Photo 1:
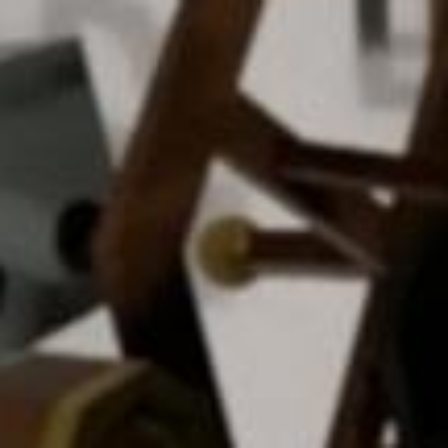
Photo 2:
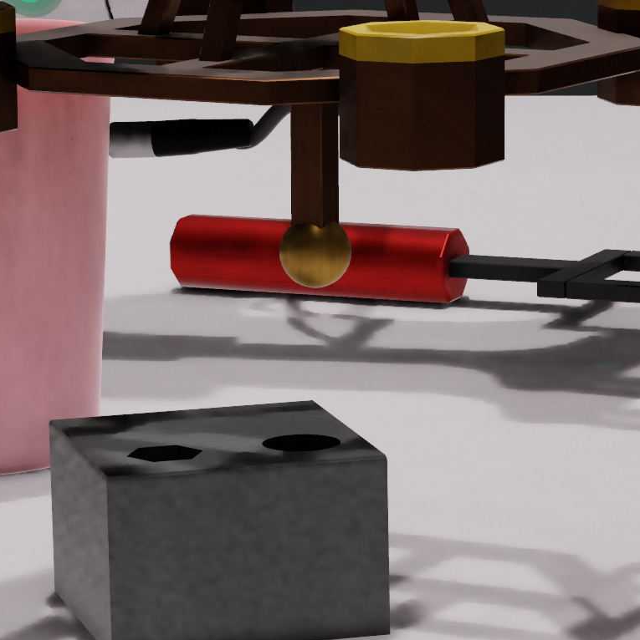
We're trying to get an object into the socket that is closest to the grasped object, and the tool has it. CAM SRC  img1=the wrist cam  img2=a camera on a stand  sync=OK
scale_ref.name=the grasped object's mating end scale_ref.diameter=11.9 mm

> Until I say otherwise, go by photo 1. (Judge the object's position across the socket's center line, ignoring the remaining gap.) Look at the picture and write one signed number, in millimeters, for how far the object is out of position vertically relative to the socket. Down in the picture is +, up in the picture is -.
+1 mm

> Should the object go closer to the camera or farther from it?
Closer
